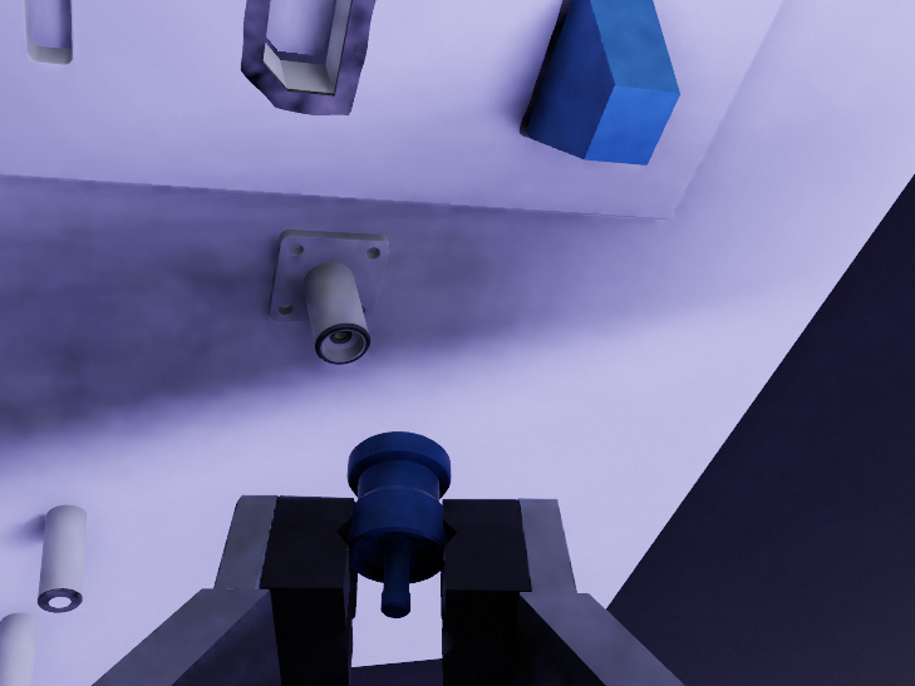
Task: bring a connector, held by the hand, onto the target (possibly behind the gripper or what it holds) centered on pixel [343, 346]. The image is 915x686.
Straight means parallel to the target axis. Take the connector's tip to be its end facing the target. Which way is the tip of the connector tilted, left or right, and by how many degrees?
Right, 12.8 degrees
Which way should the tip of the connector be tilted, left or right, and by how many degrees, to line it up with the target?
Left, 12.8 degrees
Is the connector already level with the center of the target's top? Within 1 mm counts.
No
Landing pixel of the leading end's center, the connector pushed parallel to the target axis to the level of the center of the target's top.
[370, 350]
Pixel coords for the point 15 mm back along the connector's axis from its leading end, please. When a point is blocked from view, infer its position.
[396, 560]
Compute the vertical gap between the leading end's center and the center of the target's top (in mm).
21.5
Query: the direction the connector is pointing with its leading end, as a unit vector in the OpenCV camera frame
[0.02, -0.69, 0.72]
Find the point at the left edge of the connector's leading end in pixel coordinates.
[348, 465]
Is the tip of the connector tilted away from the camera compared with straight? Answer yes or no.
yes
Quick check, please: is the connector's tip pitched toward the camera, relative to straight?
No
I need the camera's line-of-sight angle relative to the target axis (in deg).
45.4
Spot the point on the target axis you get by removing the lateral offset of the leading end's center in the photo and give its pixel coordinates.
[369, 459]
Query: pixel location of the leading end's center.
[399, 462]
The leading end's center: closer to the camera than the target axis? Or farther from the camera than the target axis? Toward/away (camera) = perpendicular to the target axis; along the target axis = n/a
Farther
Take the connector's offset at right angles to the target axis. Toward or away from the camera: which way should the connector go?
Toward the camera
